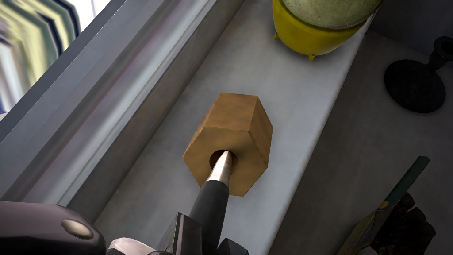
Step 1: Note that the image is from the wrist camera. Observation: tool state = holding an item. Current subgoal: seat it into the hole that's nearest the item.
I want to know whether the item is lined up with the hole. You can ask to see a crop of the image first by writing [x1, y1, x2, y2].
[180, 110, 280, 210]
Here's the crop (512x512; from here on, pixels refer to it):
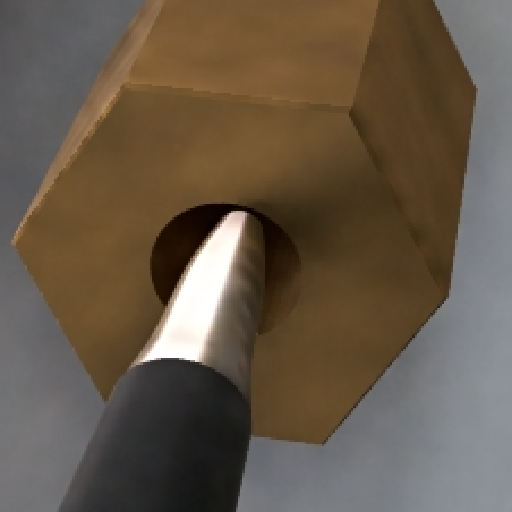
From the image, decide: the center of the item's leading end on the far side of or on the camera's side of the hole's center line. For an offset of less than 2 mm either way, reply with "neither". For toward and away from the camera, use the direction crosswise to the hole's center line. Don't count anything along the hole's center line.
camera's side
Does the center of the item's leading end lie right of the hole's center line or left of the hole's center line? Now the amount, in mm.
right, 0.1 mm
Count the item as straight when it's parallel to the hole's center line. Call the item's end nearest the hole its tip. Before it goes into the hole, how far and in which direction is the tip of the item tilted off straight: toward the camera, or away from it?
6° toward the camera
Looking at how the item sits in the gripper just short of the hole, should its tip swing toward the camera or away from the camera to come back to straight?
Its tip should swing 6° away from the camera.
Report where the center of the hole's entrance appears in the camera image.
[226, 272]
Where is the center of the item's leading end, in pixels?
[241, 228]
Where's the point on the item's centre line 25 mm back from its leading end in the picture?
[176, 428]
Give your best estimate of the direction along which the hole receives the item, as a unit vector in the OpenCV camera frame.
[0.15, -0.41, 0.90]
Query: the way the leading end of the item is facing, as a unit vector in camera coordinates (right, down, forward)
[0.18, -0.50, 0.85]
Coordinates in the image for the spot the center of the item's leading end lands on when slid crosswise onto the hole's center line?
[223, 279]
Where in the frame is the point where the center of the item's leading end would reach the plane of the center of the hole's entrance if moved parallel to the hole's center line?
[243, 221]
